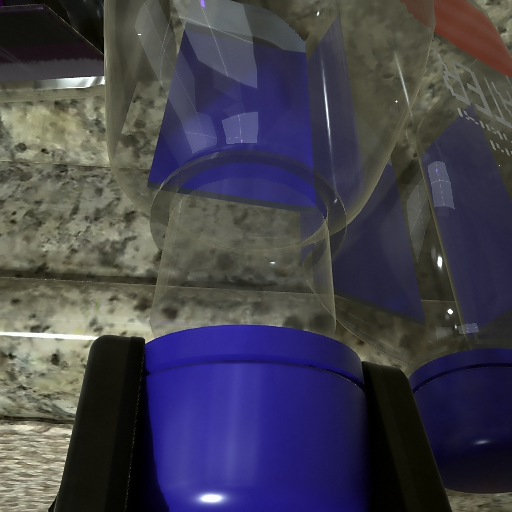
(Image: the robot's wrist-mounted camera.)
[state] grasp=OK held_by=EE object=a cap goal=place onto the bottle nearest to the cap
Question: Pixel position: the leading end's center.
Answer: [247, 369]
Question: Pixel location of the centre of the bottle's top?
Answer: [242, 331]
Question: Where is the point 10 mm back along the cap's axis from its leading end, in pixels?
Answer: [245, 446]
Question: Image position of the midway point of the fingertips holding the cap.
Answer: [240, 388]
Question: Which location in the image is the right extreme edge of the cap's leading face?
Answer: [359, 372]
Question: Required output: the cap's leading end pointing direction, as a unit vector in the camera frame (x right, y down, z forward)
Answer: [0.01, -0.86, 0.51]
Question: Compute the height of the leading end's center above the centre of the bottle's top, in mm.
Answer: 5 mm
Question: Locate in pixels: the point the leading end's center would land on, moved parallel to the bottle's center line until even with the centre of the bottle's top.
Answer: [248, 339]
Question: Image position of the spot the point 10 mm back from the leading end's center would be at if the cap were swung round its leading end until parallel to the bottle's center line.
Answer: [243, 441]
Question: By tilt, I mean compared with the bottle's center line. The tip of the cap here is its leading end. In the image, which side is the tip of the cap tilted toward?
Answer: Left
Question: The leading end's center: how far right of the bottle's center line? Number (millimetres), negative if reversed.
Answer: 1
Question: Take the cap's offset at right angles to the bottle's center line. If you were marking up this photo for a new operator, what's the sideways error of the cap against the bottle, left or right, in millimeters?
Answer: Right, 1 mm
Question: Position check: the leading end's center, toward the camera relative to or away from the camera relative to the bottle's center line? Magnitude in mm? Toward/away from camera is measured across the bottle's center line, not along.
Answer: Away, 2 mm
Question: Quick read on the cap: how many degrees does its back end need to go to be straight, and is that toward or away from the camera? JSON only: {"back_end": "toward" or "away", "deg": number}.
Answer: {"back_end": "toward", "deg": 10}
